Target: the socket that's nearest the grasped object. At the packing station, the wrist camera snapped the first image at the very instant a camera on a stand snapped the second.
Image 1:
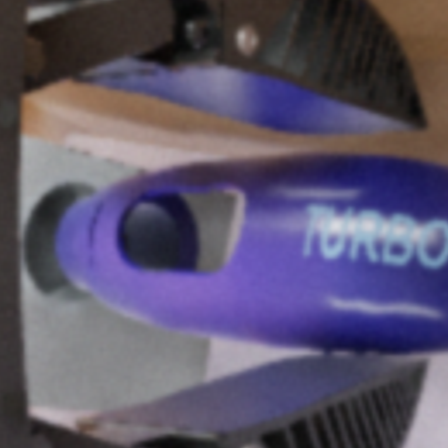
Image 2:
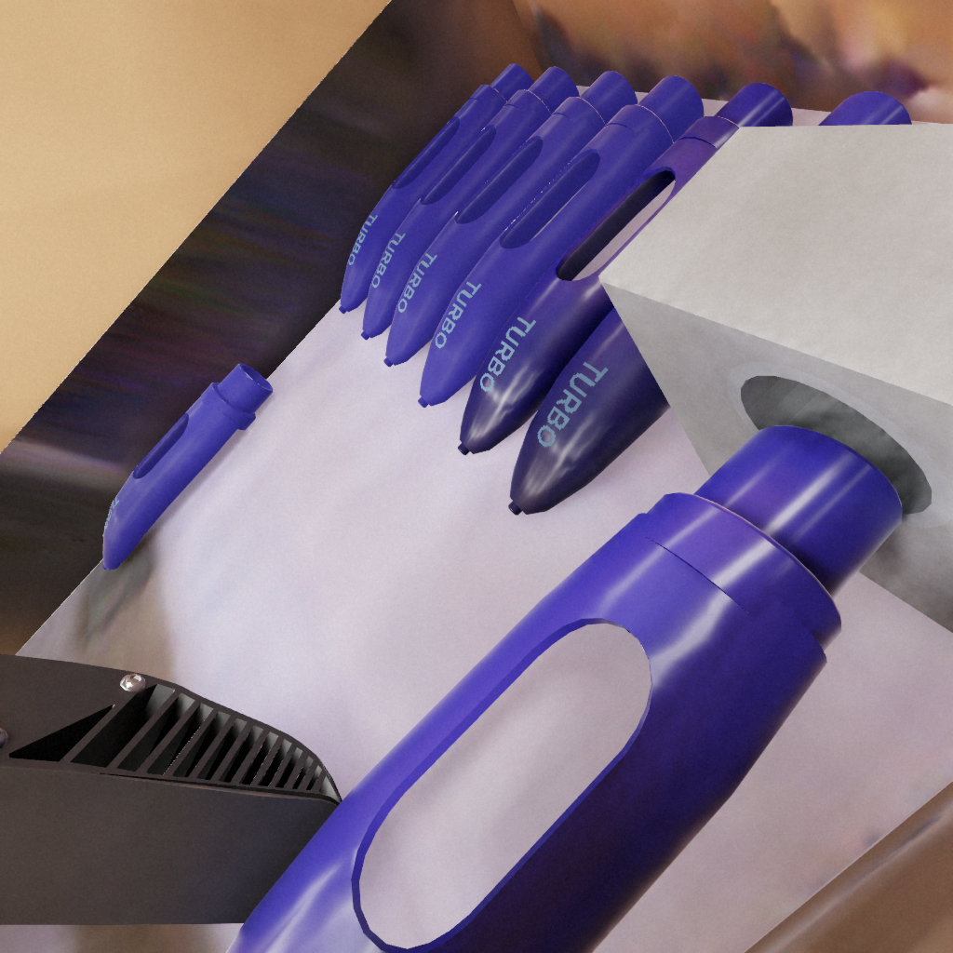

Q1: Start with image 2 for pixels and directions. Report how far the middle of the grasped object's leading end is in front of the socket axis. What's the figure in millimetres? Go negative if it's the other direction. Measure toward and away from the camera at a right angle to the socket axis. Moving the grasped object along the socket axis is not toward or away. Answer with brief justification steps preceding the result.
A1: Image 2: leading end at [823, 474], socket at [823, 444]
Image 1: leading end at [94, 243], socket at [72, 242]
Let g be the gap along the axis, d the offset away from image 2's camera, and s the offset downward in image 2
s ≈ 3.1 mm
In image 2 it looks 3.7 mm out along the axis: 0.93 g + 0.36 d - 0.01 s = 3.7
In image 1 it looks 5.8 mm out along the axis: 0.52 g + 0.8 d + 0.31 s = 5.8
Solving: g = 2.2 mm, d = 4.6 mm
Final answer: -4.6

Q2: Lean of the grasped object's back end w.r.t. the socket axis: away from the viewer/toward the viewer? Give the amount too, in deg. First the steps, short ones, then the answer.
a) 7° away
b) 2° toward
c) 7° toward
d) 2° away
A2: If it were straight, the grasped object would be seen about 71° from end-on
It's seen about 64° from end-on
Its back end leans 71 - 64 = 7° toward the viewer, so its leading end points away from the viewer
Final answer: c
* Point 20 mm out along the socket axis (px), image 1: [111, 253]
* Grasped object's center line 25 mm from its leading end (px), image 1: [139, 245]
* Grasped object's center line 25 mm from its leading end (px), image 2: [720, 584]
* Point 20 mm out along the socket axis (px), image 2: [730, 534]
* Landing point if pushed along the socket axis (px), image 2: [833, 465]
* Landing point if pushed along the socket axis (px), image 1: [89, 242]

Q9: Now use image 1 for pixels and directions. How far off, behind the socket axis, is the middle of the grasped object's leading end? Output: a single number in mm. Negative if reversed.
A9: 5.5

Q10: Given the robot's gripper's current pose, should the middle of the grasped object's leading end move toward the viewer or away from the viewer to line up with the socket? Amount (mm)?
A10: 5.5 mm toward

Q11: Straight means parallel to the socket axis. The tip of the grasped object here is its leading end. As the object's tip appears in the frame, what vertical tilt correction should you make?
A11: Tip tilted up
